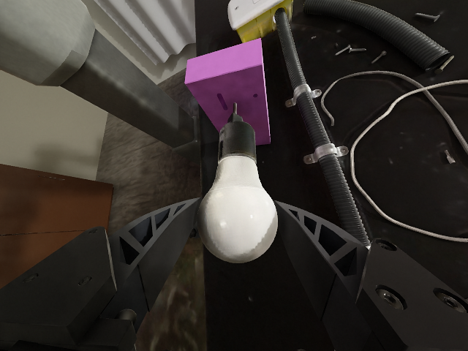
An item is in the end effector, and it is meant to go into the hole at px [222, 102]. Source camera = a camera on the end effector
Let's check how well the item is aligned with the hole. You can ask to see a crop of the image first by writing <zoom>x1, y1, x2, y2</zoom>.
<zoom>160, 50, 310, 200</zoom>
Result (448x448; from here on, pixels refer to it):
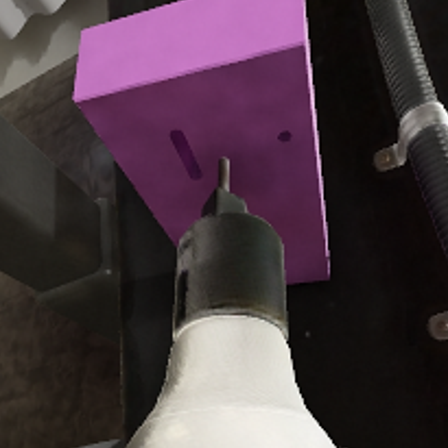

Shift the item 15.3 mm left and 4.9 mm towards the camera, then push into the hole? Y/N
No. Swing the item's rear end 8 degrees away from the camera, pivoting on its leading end. Then make that move, and push it straight in.
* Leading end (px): (230, 183)
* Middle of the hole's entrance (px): (186, 156)
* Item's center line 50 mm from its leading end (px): (231, 303)
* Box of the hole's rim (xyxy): [169, 129, 202, 179]
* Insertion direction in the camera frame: [0.01, -0.96, 0.27]
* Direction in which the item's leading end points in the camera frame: [0.01, -0.91, 0.41]
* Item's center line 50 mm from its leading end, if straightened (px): (229, 315)
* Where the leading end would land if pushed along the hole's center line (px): (230, 168)
